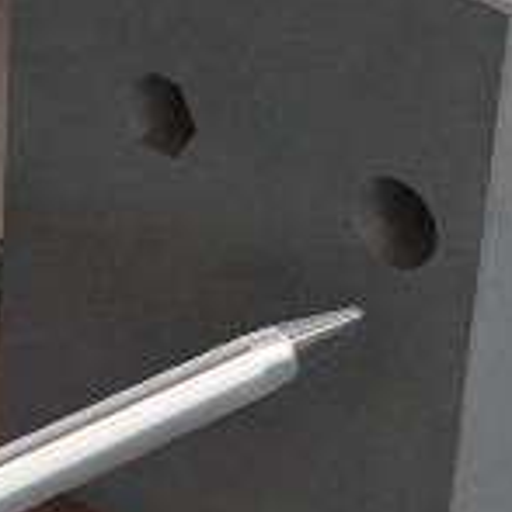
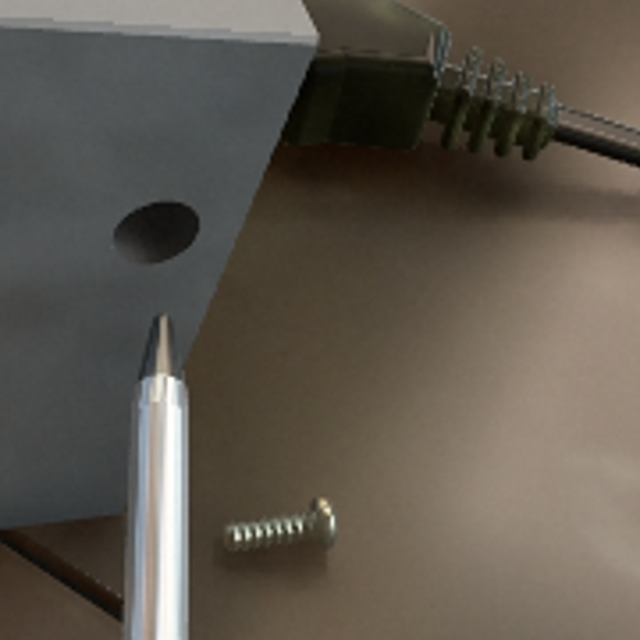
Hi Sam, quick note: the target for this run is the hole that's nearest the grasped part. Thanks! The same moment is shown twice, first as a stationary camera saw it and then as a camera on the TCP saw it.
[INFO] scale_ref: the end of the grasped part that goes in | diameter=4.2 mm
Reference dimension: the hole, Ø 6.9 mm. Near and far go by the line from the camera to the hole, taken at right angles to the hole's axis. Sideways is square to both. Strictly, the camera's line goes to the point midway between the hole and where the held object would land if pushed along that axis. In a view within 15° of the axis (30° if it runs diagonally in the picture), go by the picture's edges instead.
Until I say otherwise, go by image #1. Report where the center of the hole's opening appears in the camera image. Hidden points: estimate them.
(393, 222)
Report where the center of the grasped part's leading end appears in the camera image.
(361, 314)
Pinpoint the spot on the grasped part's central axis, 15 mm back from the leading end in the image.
(178, 400)
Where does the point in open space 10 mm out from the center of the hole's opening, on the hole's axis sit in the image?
(304, 286)
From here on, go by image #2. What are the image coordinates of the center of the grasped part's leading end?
(162, 318)
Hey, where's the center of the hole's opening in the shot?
(156, 233)
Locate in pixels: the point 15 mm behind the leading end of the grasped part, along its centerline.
(159, 484)
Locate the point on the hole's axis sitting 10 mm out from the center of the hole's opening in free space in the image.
(190, 333)
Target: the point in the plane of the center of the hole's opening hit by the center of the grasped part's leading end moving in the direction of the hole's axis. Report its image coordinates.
(148, 278)
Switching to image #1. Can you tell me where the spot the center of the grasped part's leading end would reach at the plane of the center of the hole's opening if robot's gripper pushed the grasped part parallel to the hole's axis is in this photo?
(397, 288)
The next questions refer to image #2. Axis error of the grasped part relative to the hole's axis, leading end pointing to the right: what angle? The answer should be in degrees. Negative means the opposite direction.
15
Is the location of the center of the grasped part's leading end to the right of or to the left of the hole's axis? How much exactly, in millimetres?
left, 1.6 mm
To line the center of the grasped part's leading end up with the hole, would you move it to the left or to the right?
right
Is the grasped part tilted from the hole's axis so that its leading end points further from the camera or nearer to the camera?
further
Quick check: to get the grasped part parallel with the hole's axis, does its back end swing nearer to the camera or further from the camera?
further
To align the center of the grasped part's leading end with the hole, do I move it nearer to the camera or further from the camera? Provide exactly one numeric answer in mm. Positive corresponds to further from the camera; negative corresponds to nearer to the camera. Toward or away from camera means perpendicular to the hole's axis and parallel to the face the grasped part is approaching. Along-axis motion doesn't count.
-4.8
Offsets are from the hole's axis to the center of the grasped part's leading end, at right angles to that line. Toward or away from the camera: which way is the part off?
Away from the camera
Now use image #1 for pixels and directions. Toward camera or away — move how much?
3.4 mm toward the camera.
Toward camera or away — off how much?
3.4 mm away from the camera.
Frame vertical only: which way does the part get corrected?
Toward the top
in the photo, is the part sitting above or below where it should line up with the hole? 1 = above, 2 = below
2
